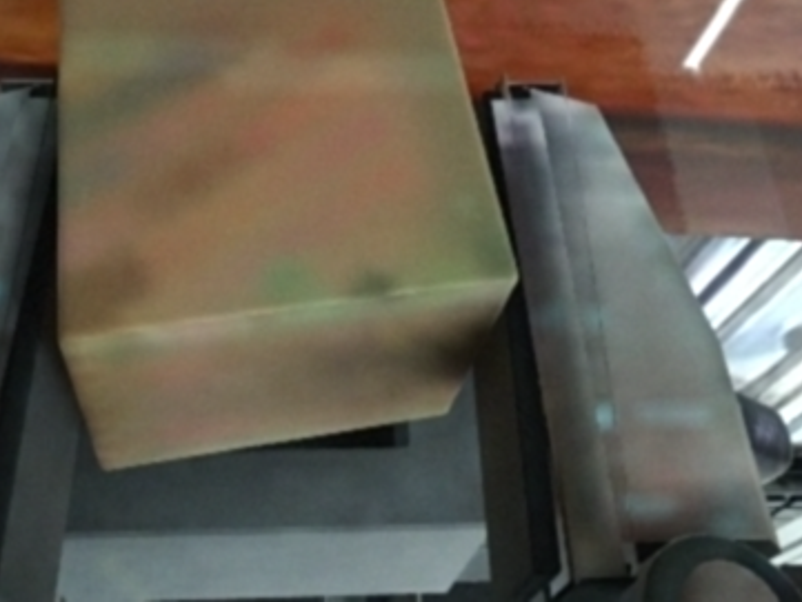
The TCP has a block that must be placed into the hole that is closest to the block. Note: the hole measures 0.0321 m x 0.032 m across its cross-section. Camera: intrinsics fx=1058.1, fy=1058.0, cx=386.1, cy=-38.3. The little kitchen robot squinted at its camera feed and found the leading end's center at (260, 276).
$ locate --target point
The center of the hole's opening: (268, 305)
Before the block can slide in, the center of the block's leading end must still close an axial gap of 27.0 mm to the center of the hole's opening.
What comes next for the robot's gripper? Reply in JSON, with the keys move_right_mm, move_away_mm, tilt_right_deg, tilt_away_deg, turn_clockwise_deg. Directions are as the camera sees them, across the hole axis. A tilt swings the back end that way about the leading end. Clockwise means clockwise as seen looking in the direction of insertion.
{"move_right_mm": 0.8, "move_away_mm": 8.0, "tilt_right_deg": -2, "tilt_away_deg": 1, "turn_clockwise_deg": 9}
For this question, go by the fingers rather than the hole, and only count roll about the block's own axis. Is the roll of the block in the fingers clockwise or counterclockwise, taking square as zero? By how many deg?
9° counterclockwise
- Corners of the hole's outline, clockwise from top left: (145, 182), (396, 184), (410, 447), (113, 452)
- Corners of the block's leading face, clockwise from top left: (94, 153), (385, 122), (448, 415), (100, 472)
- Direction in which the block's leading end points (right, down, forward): [-0.12, 0.63, 0.77]
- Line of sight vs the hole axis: 22°
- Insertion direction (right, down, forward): [-0.09, 0.64, 0.76]
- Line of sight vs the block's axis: 23°
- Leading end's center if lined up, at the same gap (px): (270, 198)
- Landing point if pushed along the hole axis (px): (260, 374)
